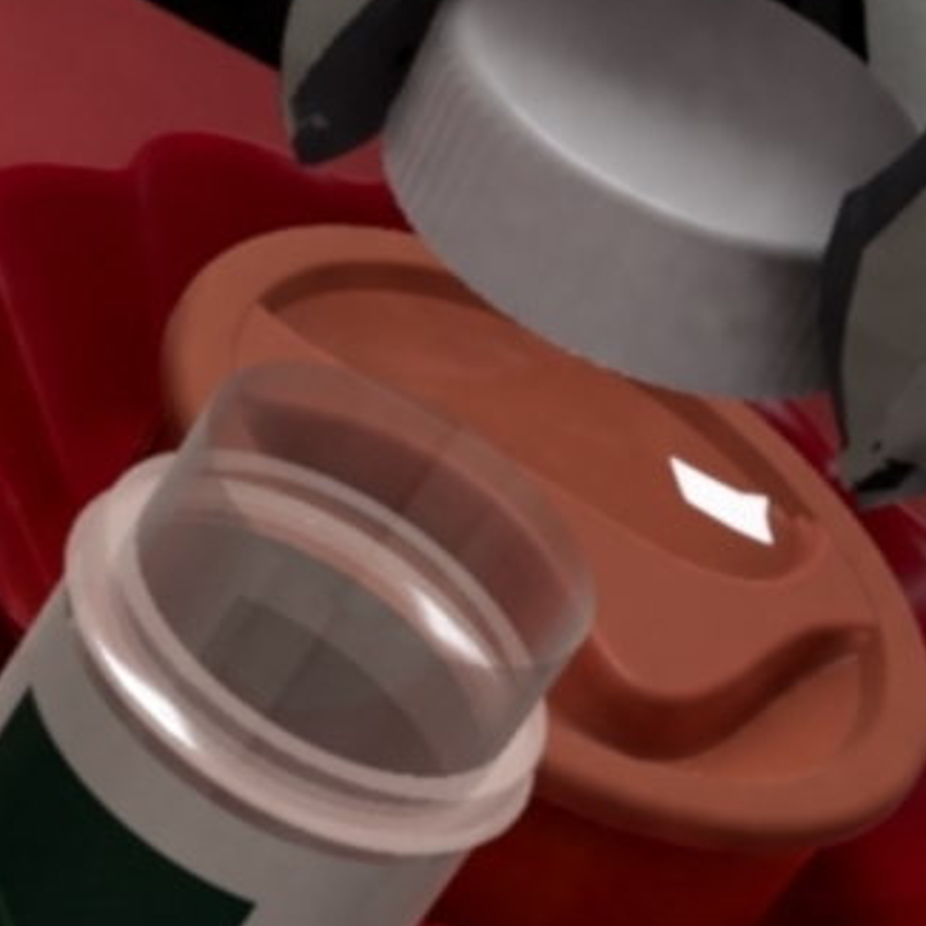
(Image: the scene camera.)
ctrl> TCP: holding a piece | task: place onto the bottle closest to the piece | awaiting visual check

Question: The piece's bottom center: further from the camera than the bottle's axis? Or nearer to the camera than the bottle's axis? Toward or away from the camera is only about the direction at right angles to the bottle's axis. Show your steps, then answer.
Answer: Bottom at [634, 232], bottle at [330, 620]
Gap along the axis ≈ 44.2 mm
Pushed straight on, it lands at [355, 644]
Its miss has a component of 5.9 px nearer to the camera
Scale that way ≈ 6.52 px/mm
Offset = 5.9 / 6.52 = 0.9 mm
Final answer: nearer

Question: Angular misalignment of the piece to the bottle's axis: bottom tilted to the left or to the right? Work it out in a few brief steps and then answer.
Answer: Bottom at [634, 232]
10 mm back along its center line: [684, 127]
If it were straight, that would be at [701, 133]
The difference has a component of 17.6 px to the left
At about 13.36 px/mm, that's 17.6 / 13.36 = 1.3 mm
Its top leans asin(1.3 / 10) = 7° that way, so its bottom points to the right
Final answer: right

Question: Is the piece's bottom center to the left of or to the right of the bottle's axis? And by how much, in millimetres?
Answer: 2.8 mm right

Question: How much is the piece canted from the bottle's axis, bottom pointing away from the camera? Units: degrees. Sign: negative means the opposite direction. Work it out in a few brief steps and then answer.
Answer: Bottom at [634, 232]
10 mm back along its center line: [684, 127]
If it were straight, that would be at [701, 133]
The difference has a component of 3.4 px nearer to the camera
At about 5.59 px/mm, that's 3.4 / 5.59 = 0.6 mm
Its top leans asin(0.6 / 10) = 3° that way, so its bottom points further from the camera
Final answer: 3

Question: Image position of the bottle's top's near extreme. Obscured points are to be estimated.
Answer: [251, 735]

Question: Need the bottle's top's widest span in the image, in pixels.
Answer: 506

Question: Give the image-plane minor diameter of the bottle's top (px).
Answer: 262

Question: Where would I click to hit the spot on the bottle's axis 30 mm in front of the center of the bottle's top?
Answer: [514, 345]

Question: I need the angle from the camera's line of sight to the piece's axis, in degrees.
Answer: 61

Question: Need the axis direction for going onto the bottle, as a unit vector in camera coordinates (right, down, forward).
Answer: [-0.50, 0.72, 0.49]

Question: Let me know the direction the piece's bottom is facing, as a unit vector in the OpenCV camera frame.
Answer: [-0.37, 0.76, 0.54]
